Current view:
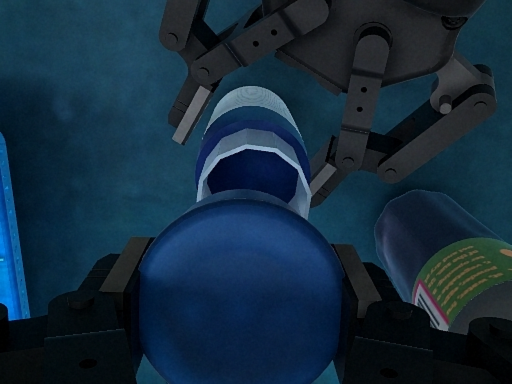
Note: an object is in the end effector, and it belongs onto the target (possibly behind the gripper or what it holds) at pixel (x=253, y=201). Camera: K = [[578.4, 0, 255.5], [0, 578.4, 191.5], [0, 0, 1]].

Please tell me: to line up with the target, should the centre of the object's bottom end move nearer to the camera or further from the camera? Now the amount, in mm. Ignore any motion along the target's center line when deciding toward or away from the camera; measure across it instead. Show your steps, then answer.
Leading end at (241, 266), target at (253, 201)
Gap along the axis ≈ 33.9 mm
Pushed straight on, it lands at (242, 229)
Its miss has a component of 27.4 px further from the camera
Scale that way ≈ 2.79 px/mm
Offset = 27.4 / 2.79 = 9.8 mm
=> Nearer, 9.8 mm
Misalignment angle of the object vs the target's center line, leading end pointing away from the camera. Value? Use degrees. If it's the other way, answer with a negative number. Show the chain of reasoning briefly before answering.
If it were straight, the object would be seen about 22° from end-on
It's seen about 15° from end-on
Its rear end leans 22 - 15 = 7° nearer to the camera, so its leading end points further from the camera
=> 7
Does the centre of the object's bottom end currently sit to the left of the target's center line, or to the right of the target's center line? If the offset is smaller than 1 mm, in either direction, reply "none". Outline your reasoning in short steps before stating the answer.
Leading end at (241, 266), target at (253, 201)
Gap along the axis ≈ 33.9 mm
Pushed straight on, it lands at (242, 229)
Its miss has a component of 11.1 px to the left
Scale that way ≈ 2.92 px/mm
Offset = 11.1 / 2.92 = 3.8 mm
=> Left
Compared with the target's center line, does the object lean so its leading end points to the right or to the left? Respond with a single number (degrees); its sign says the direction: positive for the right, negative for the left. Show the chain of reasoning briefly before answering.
Leading end at (241, 266)
30 mm back along its center line: (240, 299)
If it were straight, that would be at (239, 315)
The difference has a component of 1.0 px to the right
At about 4.23 px/mm, that's 1.0 / 4.23 = 0.2 mm
Its rear end leans asin(0.2 / 30) = 0° that way
=> 0
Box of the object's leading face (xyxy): [162, 189, 319, 341]
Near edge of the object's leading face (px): (241, 188)
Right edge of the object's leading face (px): (319, 266)
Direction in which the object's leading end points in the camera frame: [-0.02, -0.13, 0.99]
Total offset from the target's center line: 10.5 mm
